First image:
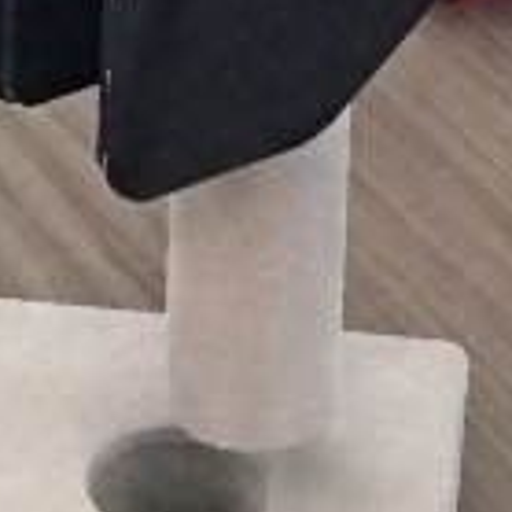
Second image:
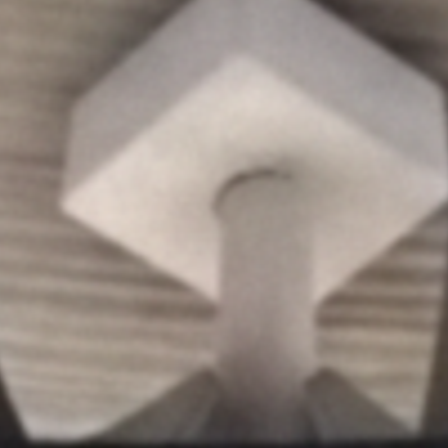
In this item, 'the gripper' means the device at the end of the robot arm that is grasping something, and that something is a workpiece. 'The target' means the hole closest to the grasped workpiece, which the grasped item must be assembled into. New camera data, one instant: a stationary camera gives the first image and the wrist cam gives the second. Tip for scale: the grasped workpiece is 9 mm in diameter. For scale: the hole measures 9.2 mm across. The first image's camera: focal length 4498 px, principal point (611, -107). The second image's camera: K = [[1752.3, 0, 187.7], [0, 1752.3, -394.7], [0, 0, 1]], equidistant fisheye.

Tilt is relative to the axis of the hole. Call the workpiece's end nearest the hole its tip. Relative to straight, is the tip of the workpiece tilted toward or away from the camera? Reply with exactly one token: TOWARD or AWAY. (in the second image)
TOWARD
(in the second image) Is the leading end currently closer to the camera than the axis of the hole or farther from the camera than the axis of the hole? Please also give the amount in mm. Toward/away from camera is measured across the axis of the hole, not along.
Closer, 4.0 mm
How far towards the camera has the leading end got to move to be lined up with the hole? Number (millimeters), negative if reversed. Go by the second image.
-4.0
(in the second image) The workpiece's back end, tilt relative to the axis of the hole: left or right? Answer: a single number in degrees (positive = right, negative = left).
0
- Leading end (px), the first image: (252, 403)
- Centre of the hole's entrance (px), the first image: (181, 478)
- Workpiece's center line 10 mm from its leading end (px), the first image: (256, 246)
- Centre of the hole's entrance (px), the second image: (262, 208)
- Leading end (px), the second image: (266, 204)
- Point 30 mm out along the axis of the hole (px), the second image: (258, 436)
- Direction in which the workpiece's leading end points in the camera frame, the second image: [0.04, -0.44, 0.90]
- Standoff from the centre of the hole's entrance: 3.5 mm
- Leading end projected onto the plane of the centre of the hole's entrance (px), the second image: (266, 180)
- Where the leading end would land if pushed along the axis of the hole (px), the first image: (249, 458)
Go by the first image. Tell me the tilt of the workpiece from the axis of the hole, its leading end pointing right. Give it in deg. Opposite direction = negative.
1
